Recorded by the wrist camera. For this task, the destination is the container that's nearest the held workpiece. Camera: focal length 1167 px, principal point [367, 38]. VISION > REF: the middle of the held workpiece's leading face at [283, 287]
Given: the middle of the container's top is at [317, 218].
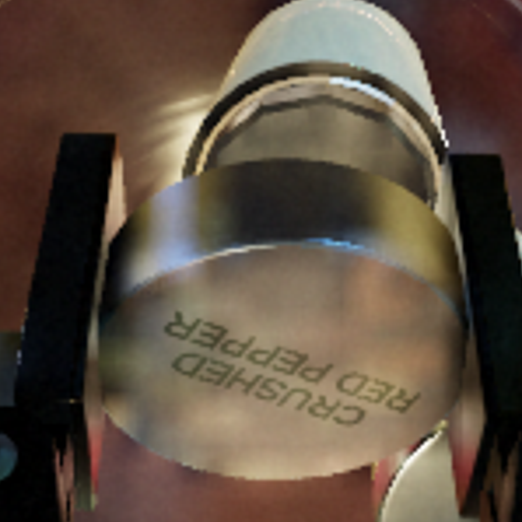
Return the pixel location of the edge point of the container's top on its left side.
[190, 202]
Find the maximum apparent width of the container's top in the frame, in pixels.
253 px
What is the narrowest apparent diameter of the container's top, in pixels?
240 px
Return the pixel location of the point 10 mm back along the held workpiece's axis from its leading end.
[283, 356]
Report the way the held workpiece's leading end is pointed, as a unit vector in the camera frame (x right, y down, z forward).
[-0.06, -0.61, 0.79]
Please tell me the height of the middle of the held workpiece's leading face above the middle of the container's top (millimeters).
31 mm
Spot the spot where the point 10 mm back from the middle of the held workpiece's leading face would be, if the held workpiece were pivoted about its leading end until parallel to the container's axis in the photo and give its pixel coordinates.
[278, 321]
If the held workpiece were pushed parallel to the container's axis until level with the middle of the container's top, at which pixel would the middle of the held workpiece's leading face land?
[296, 206]
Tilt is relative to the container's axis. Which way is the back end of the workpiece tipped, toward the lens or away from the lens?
Away from the lens
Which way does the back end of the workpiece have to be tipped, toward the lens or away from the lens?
Toward the lens
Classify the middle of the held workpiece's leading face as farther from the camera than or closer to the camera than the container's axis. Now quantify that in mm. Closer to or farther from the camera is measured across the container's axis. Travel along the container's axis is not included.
closer, 1 mm
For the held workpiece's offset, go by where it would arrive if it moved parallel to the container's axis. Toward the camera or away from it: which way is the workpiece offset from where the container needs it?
Toward
